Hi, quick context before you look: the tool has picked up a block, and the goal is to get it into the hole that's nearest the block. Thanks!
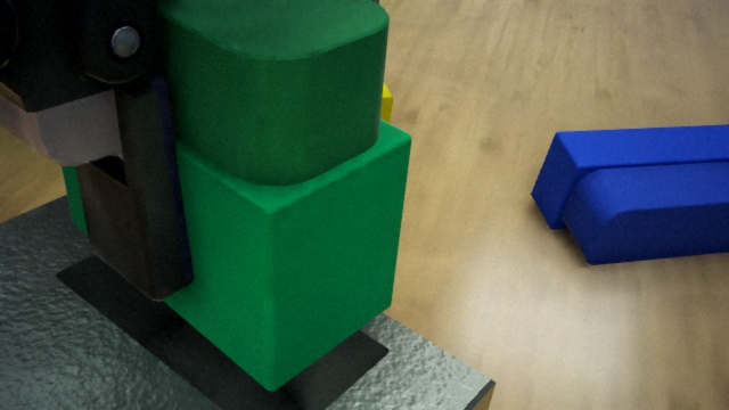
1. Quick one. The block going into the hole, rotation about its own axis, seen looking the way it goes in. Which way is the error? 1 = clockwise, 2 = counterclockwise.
1
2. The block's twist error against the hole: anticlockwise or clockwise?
The twist error is clockwise.
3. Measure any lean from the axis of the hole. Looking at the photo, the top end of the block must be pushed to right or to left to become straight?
right
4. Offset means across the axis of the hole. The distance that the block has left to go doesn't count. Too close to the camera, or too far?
Too far.
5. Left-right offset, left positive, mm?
-2 mm
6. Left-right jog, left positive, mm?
2 mm
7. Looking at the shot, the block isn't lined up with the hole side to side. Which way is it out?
Right
